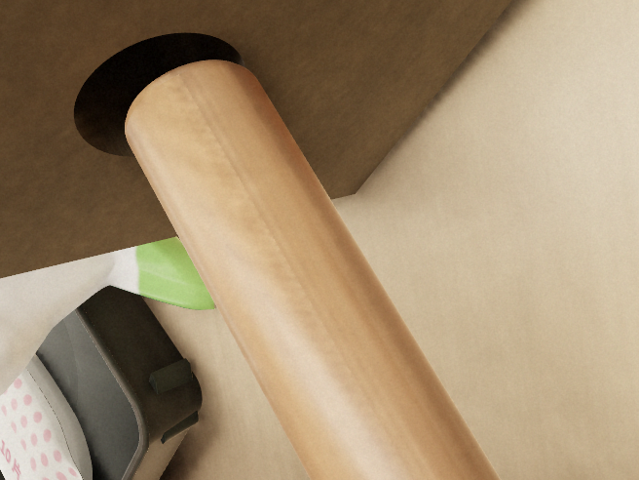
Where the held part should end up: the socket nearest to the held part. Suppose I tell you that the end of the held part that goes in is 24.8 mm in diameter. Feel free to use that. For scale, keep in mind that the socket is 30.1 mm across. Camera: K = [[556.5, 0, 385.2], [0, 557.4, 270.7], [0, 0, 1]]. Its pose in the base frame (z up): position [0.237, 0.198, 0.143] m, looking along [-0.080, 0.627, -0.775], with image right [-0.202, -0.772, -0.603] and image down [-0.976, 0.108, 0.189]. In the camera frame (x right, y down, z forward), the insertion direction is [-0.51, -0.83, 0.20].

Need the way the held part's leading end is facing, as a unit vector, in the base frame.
[0.91, 0.42, 0.02]

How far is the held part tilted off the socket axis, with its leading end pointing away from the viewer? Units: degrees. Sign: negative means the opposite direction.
-1

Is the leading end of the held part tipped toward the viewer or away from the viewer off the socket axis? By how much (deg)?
Toward, 1 degree

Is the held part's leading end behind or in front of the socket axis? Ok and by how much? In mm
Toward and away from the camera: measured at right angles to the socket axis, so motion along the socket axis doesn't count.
Behind, 1.4 mm

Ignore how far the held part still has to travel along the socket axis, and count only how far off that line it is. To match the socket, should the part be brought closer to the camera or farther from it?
Closer

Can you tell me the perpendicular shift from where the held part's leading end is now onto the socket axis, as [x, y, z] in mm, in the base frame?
[-0.5, 1.0, 3.4]

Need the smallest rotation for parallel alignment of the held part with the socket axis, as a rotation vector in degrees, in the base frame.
[0, 1, 1]

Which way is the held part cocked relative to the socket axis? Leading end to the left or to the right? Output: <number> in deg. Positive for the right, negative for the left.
0

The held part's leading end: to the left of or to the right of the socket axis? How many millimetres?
Right, 3.3 mm

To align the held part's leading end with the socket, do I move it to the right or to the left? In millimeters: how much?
Left, 3.3 mm

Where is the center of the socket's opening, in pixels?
(166, 101)

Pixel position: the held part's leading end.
(191, 105)

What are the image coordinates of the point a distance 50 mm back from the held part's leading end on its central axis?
(332, 350)

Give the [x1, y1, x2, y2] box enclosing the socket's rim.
[74, 32, 246, 156]

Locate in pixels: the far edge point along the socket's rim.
(191, 142)

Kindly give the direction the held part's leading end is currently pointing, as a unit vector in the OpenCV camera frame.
[-0.51, -0.84, 0.18]

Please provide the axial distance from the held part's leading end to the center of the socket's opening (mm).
1.9 mm

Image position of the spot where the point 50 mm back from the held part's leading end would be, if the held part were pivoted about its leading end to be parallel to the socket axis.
(331, 350)

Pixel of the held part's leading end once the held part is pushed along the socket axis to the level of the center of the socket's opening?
(186, 97)

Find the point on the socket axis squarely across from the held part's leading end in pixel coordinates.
(171, 109)
